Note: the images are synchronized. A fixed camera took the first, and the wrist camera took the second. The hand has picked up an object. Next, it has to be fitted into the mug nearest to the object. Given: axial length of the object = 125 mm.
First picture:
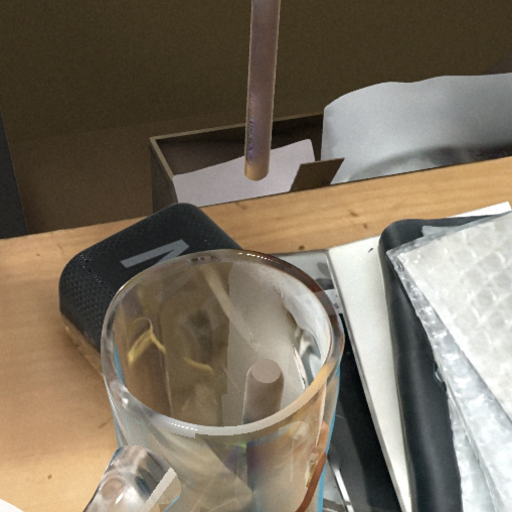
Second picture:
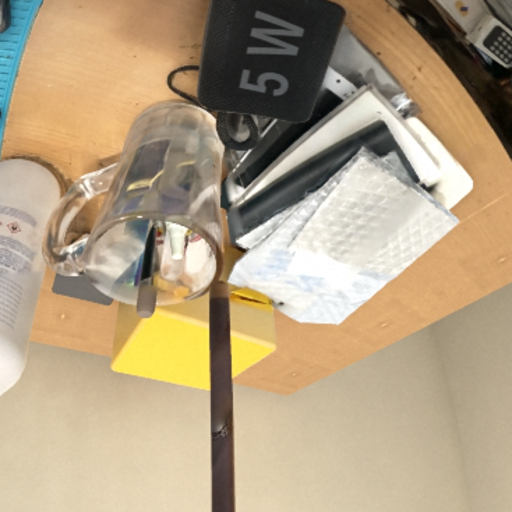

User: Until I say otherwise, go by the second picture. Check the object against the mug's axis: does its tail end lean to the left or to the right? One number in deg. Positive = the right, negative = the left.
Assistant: 0

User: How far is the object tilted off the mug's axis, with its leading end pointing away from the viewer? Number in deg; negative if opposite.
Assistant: -1

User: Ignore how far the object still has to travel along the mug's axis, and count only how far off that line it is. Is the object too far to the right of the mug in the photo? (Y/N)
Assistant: Y

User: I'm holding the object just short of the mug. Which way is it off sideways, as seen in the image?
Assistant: Right.

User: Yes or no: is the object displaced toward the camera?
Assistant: Yes

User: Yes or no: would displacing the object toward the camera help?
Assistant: No
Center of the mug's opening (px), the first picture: (222, 337)
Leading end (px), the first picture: (256, 174)
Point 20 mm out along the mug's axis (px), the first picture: (222, 293)
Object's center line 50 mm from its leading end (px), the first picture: (262, 37)
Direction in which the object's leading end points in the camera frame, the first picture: [-0.07, 0.58, 0.81]
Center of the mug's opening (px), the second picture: (151, 267)
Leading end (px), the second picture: (219, 284)
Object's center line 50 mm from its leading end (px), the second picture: (220, 399)
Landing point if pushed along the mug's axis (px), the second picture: (217, 236)
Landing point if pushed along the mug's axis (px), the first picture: (253, 242)
